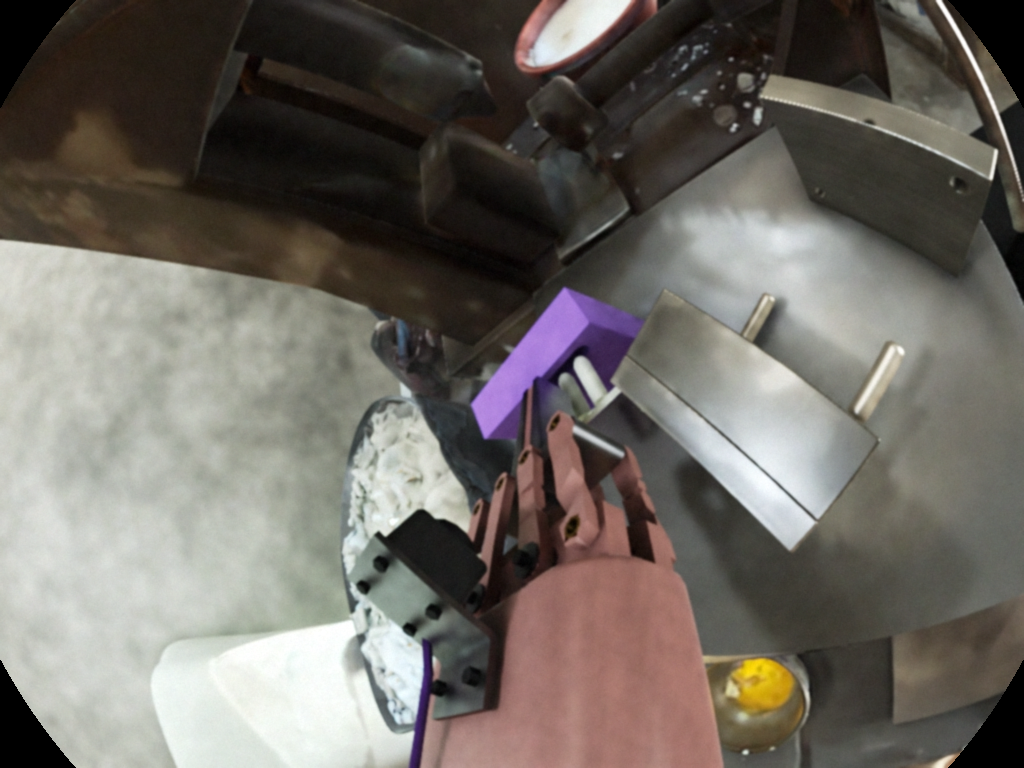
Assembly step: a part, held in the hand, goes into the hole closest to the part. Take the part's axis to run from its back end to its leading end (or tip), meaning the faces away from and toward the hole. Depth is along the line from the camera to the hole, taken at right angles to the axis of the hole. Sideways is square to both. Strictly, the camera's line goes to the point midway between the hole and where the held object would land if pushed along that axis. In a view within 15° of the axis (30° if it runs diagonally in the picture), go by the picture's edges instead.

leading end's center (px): (556, 384)
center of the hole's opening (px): (558, 376)
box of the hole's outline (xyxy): [529, 345, 589, 404]
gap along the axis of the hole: 3.5 mm
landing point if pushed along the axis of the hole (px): (553, 379)
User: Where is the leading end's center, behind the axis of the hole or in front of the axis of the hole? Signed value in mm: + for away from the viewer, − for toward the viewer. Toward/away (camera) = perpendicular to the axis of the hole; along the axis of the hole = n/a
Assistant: 0.5
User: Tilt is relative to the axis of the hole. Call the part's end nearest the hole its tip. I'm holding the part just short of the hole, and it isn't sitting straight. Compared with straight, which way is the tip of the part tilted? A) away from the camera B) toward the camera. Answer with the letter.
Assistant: A
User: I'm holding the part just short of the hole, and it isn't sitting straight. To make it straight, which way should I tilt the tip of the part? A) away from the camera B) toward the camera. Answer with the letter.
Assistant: B
